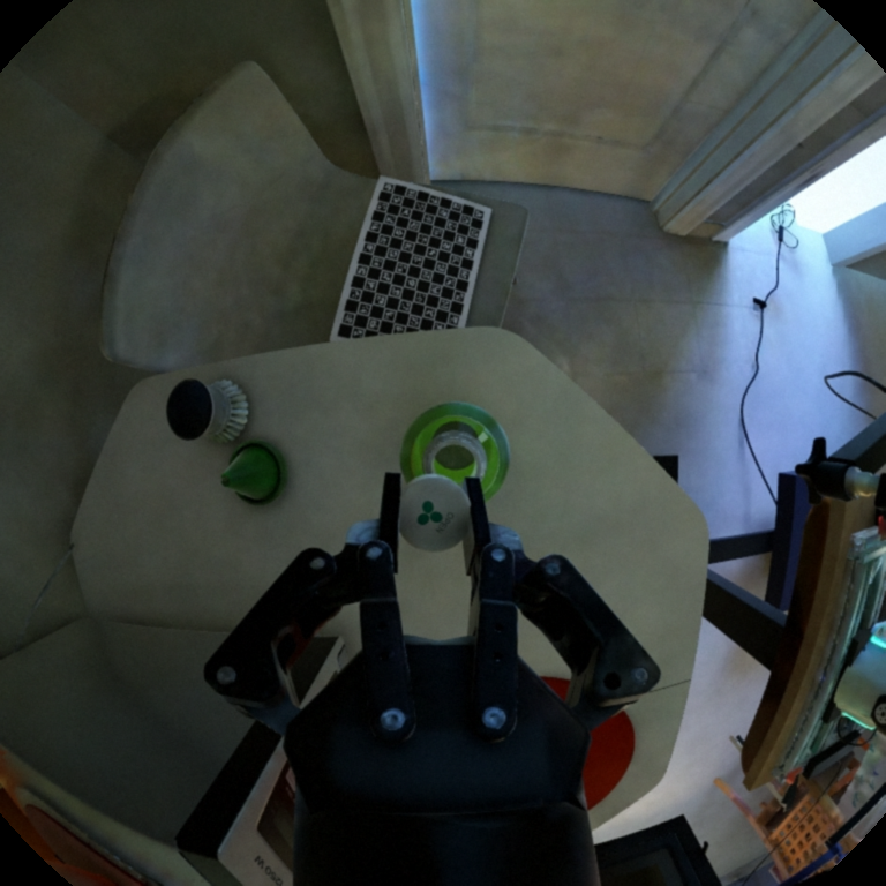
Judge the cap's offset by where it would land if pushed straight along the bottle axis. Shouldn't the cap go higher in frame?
Yes

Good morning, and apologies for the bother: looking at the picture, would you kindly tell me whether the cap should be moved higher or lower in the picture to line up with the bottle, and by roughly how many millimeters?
Higher, by 16.5 mm

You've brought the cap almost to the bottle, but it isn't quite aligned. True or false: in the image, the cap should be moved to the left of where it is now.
False

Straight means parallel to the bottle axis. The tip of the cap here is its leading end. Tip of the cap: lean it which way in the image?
Right

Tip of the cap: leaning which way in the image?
Left

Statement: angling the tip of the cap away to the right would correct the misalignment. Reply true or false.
true
